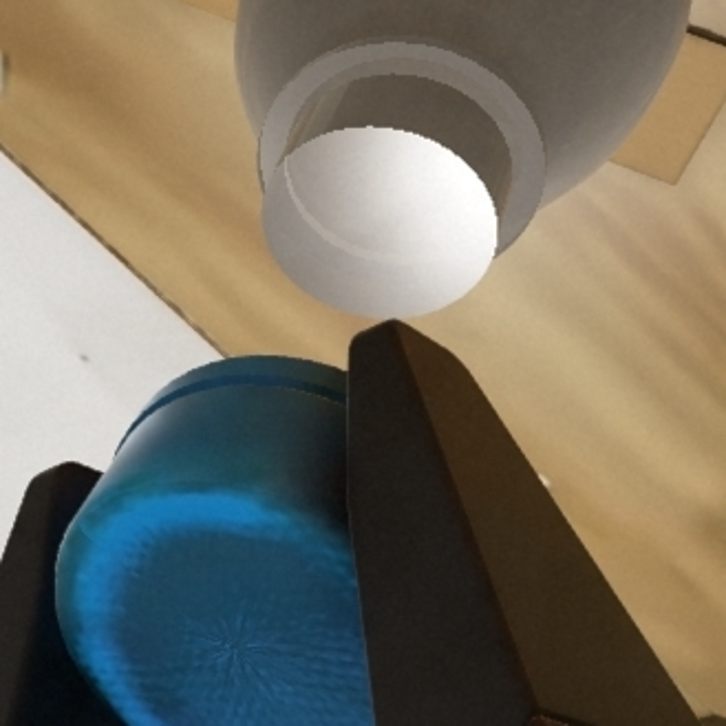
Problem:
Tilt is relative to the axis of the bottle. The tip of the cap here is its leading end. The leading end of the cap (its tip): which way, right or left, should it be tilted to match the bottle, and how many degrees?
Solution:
Left, 7°
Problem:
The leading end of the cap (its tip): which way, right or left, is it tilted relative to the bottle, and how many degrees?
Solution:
Right, 7°
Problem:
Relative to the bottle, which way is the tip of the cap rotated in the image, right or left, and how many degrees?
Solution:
Right, 7 degrees
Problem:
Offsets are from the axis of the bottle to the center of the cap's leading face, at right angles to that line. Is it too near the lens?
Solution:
Yes
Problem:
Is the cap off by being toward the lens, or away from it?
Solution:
Toward the lens, 5 mm.
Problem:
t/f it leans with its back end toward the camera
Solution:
true
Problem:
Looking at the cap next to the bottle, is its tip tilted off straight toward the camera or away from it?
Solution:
Its tip is tilted off away from the camera.
